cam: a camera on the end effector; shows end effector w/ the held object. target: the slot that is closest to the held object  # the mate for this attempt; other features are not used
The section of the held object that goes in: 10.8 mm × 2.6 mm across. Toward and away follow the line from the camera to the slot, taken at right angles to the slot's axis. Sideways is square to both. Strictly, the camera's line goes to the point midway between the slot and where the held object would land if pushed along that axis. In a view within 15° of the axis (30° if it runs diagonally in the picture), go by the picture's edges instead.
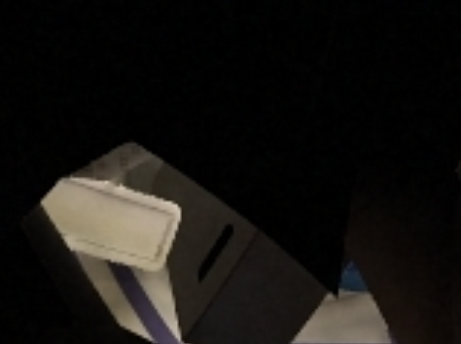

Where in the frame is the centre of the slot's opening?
(215, 252)

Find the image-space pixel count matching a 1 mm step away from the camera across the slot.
2.6

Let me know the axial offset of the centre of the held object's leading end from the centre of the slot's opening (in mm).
10.9 mm

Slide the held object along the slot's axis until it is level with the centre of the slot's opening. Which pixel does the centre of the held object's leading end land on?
(234, 257)

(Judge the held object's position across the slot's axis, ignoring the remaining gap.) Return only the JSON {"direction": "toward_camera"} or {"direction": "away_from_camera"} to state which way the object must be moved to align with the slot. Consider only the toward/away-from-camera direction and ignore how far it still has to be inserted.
{"direction": "away_from_camera"}

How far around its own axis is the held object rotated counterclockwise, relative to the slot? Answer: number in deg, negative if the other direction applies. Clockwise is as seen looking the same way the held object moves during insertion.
28.3

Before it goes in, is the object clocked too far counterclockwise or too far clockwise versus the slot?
counterclockwise

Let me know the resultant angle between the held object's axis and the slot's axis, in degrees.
0.8°
